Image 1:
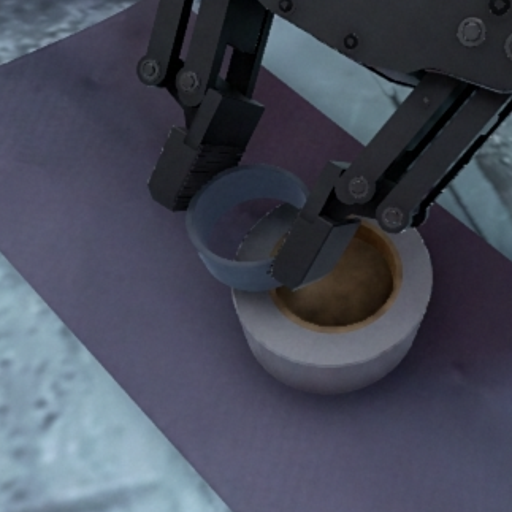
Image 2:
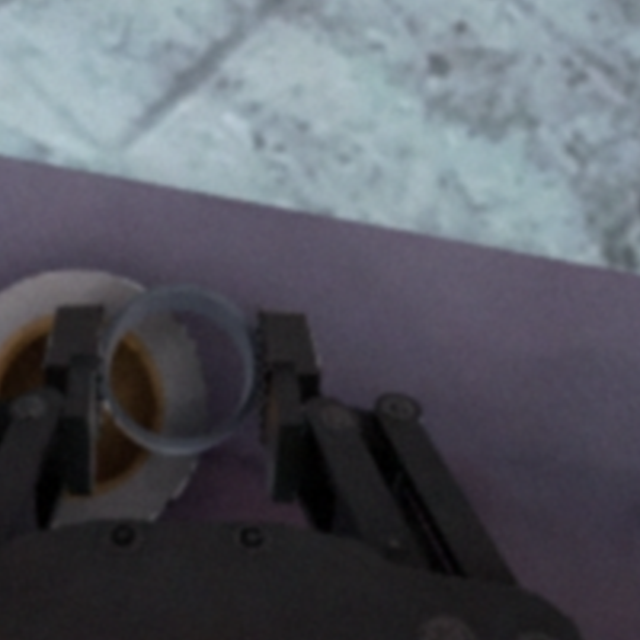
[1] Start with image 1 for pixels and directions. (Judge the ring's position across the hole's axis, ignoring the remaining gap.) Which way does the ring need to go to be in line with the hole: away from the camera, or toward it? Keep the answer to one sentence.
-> It needs to go toward the camera.

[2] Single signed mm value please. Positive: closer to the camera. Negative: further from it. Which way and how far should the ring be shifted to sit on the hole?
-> 10

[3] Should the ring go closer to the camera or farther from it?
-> Closer

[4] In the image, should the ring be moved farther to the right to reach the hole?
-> Yes

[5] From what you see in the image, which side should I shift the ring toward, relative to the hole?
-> The right

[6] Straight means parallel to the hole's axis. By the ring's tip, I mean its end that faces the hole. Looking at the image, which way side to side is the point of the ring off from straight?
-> Right

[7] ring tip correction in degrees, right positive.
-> -3

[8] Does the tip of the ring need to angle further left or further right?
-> Further left
